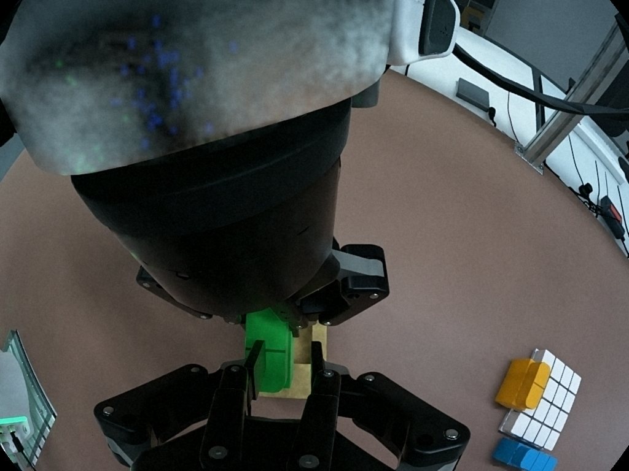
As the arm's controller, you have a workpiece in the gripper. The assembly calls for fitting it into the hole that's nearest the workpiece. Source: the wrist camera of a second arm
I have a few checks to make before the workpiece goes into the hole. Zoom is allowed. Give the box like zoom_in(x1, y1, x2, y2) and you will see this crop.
zoom_in(240, 250, 410, 420)
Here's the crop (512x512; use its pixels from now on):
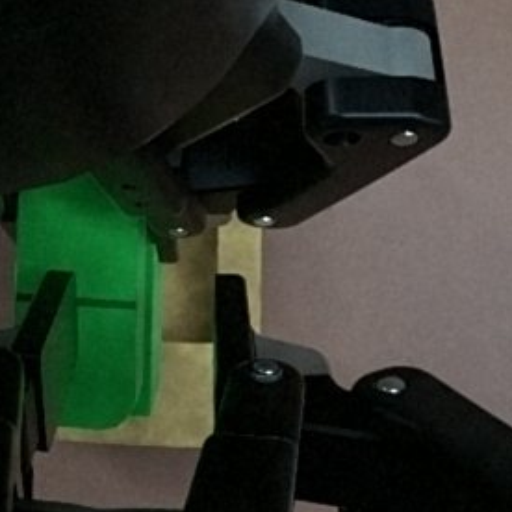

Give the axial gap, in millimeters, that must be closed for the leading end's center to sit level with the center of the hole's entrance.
Can't tell exactly when looking along the axis: about 11 to 38 mm. A side view would settle it.

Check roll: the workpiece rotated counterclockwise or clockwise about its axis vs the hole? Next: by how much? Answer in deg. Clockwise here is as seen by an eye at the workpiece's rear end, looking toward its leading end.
0°

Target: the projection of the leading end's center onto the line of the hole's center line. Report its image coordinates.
[163, 242]

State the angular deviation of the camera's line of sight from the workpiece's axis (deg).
9°

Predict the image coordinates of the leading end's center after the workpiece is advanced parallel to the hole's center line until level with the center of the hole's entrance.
[118, 276]

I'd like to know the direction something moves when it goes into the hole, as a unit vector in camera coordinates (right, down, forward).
[-0.02, 0.39, 0.92]

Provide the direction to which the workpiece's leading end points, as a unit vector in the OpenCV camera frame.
[-0.02, 0.30, 0.95]

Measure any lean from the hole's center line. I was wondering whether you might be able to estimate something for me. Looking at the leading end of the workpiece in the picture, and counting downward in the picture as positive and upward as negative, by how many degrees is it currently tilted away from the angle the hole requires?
-5°

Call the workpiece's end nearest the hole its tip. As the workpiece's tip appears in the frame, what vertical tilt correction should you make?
Tip tilted down

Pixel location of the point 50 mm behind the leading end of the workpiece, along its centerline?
[79, 298]

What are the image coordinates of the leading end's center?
[107, 277]

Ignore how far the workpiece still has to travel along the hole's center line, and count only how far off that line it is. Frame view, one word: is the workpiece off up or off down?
down

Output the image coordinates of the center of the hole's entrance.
[168, 245]

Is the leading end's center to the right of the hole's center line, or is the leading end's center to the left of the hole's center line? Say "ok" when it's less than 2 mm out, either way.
left
